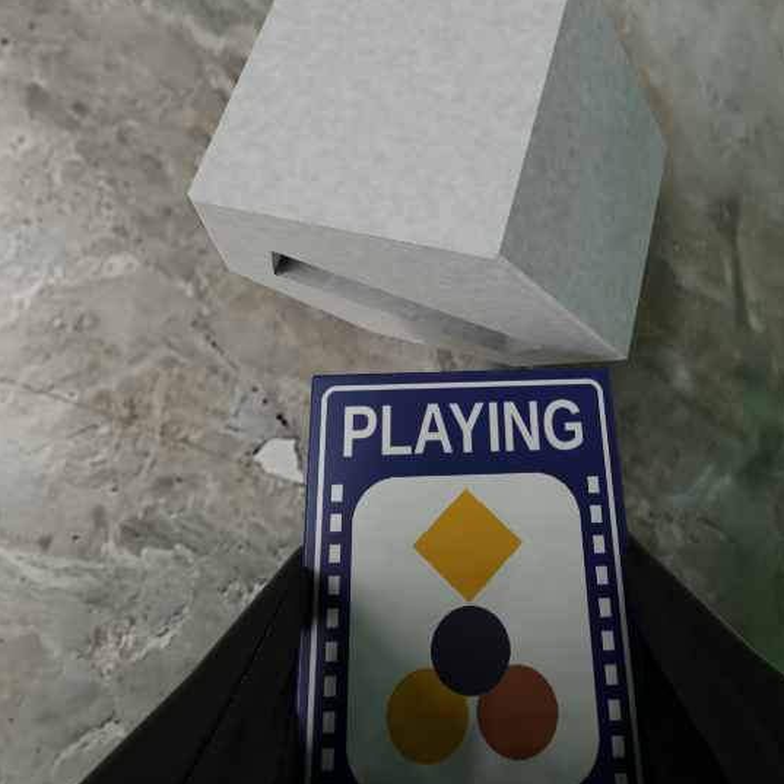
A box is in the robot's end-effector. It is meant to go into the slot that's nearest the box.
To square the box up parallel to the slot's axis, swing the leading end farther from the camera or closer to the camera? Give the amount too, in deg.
3 deg closer

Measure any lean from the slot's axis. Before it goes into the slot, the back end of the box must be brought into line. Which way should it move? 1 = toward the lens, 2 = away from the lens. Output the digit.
2

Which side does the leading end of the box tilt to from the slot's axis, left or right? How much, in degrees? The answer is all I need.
17 deg left

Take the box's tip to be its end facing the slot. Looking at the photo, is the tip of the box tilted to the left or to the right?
To the left.

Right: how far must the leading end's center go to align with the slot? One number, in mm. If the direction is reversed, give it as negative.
-16.0

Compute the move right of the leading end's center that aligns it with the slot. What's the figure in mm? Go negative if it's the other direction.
-16.0

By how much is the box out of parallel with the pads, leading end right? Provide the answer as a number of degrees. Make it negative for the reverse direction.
0

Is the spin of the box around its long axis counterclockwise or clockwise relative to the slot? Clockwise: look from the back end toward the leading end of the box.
counterclockwise

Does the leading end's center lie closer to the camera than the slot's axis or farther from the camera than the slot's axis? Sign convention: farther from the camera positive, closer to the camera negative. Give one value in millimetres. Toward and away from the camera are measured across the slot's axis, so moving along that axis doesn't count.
-4.8

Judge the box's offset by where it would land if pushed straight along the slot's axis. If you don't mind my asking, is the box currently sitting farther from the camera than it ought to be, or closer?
closer
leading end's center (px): [461, 376]
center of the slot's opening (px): [407, 310]
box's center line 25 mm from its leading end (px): [464, 496]
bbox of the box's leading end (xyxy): [310, 365, 610, 385]
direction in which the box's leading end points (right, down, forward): [-0.03, -0.97, 0.25]

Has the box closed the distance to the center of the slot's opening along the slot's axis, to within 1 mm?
no
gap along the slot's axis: 11.9 mm
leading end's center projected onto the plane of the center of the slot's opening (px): [475, 325]
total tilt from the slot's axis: 17 deg
